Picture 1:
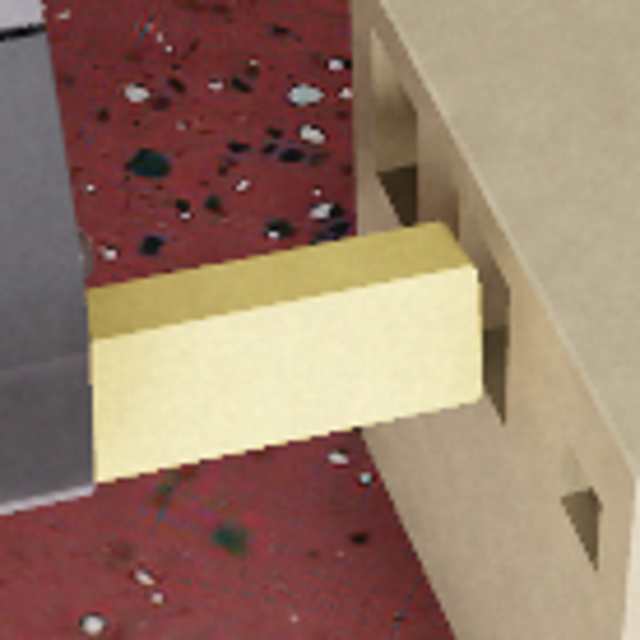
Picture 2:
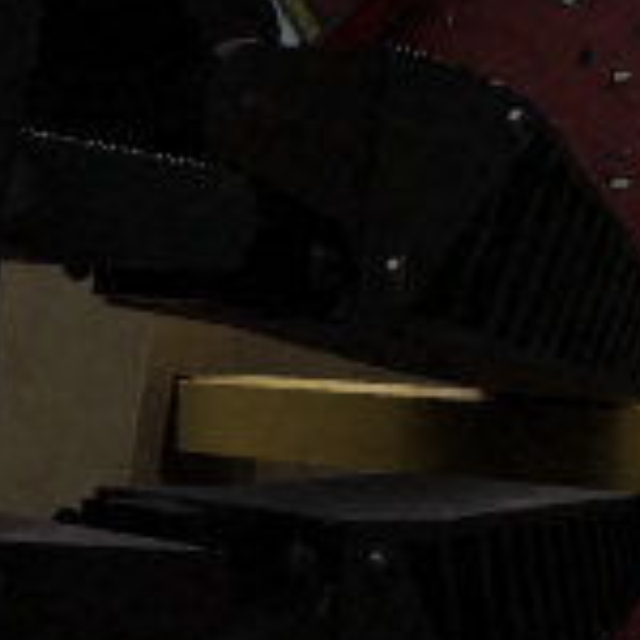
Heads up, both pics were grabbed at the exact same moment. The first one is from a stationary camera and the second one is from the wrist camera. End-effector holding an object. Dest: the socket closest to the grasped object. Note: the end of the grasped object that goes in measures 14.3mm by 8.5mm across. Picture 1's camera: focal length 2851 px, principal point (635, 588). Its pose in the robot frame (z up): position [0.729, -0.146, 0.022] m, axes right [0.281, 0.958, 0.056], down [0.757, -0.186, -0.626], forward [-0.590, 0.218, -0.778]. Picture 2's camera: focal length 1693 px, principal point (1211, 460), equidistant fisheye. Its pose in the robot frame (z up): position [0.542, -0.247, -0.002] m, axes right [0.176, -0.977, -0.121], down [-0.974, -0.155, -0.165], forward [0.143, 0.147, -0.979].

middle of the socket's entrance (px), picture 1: (482, 313)
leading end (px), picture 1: (464, 310)
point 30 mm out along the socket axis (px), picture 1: (170, 392)
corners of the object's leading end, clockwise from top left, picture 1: (447, 219), (477, 264), (482, 399), (452, 353)
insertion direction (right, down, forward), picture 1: [0.92, -0.26, 0.28]
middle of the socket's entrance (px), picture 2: (213, 438)
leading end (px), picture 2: (213, 412)
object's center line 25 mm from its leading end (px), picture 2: (362, 423)
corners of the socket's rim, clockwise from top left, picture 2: (174, 371), (265, 402), (251, 501), (158, 478)
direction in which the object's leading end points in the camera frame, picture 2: [-0.98, -0.07, 0.17]
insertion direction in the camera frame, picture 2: [-0.99, -0.05, 0.13]
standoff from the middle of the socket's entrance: 0.0028 m
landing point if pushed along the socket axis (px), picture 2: (196, 411)
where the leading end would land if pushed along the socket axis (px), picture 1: (493, 302)

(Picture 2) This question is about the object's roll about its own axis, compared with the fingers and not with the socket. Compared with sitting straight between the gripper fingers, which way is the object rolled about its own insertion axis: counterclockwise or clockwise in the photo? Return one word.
counterclockwise

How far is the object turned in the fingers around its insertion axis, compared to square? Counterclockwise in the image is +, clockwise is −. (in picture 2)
6°

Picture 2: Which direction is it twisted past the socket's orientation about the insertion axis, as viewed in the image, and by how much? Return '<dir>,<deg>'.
counterclockwise,14

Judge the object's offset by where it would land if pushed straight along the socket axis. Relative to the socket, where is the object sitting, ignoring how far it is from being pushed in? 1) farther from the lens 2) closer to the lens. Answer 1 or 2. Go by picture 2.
2

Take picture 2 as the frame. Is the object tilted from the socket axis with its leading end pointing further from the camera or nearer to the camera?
further
